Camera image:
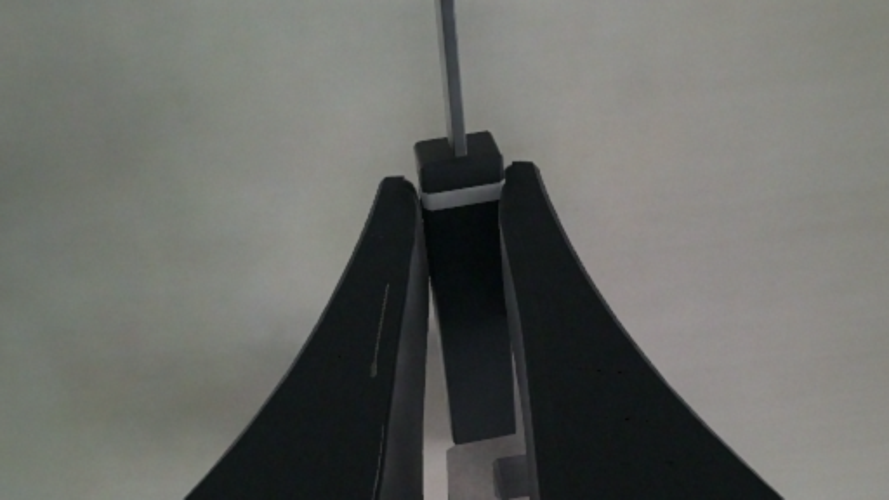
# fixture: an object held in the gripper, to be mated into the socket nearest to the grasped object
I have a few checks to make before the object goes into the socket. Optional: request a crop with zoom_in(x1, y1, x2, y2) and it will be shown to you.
zoom_in(390, 180, 710, 500)
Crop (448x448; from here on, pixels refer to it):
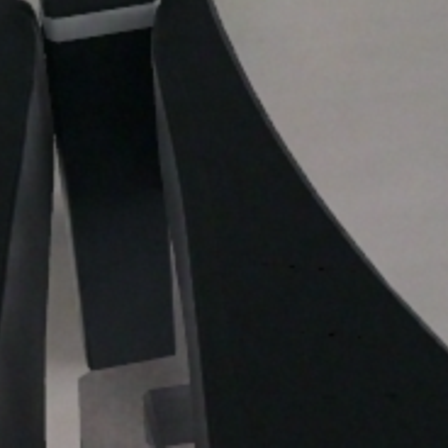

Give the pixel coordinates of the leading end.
(127, 344)

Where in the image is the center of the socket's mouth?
(192, 412)

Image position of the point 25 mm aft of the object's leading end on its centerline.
(116, 215)

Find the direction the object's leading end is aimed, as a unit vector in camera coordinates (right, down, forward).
[0.09, 0.81, 0.58]

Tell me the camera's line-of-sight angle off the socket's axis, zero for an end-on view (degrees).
38

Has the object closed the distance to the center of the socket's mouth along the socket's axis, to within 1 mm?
No

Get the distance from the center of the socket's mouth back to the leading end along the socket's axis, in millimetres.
12.3

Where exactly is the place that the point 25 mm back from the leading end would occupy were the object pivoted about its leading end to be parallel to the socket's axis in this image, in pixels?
(94, 216)

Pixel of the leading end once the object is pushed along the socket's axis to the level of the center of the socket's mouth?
(142, 398)

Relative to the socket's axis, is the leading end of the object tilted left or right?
Left

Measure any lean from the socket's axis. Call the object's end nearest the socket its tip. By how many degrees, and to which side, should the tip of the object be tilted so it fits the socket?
6° to the right

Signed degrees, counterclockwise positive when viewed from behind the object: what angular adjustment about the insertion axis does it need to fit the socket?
-8

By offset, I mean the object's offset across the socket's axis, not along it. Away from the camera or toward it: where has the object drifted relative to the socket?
Away from it

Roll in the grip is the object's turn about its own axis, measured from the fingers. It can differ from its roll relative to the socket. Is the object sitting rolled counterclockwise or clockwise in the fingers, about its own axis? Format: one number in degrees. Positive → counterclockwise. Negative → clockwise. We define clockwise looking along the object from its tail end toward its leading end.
+11

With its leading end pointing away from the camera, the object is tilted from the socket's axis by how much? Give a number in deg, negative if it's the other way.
+1

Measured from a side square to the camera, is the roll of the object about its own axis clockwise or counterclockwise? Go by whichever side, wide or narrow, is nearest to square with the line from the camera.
Counterclockwise
